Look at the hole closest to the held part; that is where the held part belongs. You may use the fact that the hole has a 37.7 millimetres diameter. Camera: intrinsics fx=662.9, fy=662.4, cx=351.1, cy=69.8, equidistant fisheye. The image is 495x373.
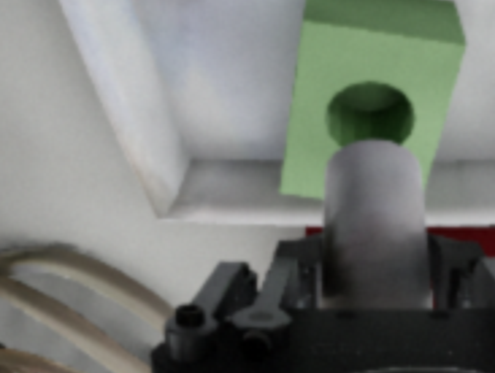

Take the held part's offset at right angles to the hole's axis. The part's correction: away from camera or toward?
Away from the camera.
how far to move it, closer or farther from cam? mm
farther, 2.5 mm
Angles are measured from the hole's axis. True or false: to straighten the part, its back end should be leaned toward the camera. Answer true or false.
true
